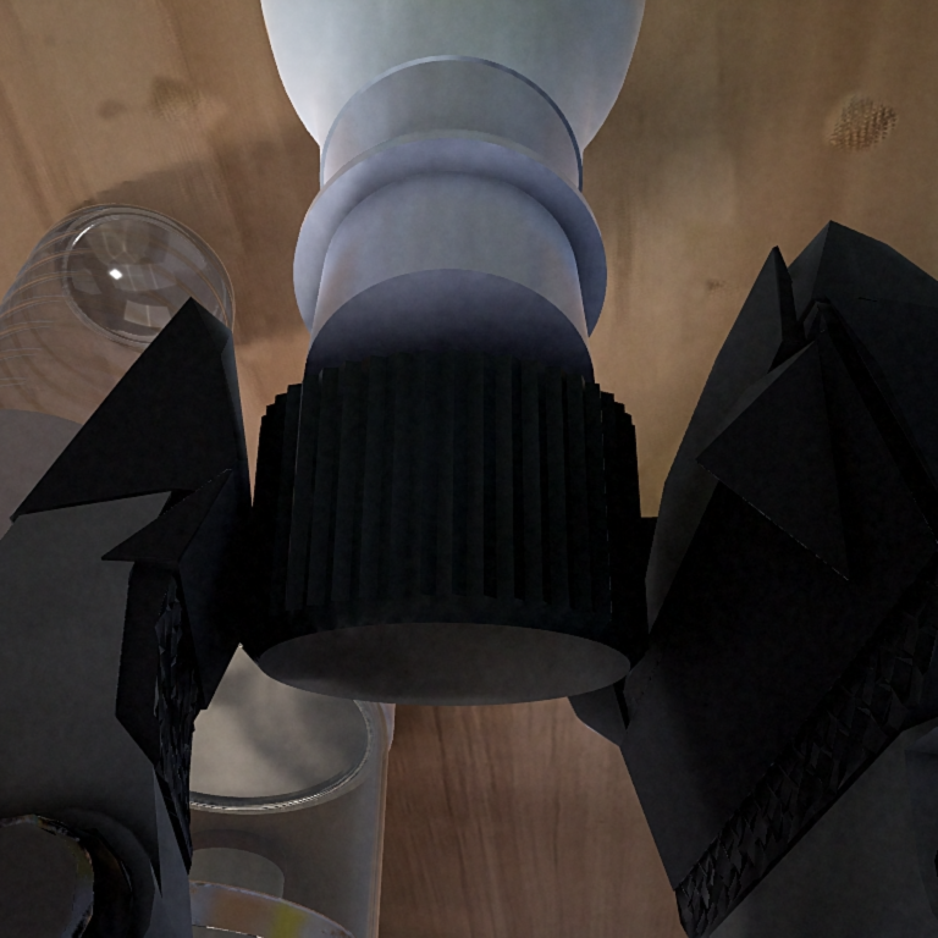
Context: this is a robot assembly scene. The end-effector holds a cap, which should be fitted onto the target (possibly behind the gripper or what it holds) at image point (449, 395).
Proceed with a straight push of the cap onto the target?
No. Swing the cap's rear end 25° closer to the camera, pivoting on its leading end. Then guide it straight on.
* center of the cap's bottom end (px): (448, 442)
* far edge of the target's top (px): (448, 501)
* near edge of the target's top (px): (450, 267)
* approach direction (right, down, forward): [-0.01, -0.67, 0.74]
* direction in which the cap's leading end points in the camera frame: [0.00, -0.92, 0.40]
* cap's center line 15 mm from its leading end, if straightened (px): (446, 573)
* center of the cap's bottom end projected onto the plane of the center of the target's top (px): (448, 394)
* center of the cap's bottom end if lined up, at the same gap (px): (448, 443)
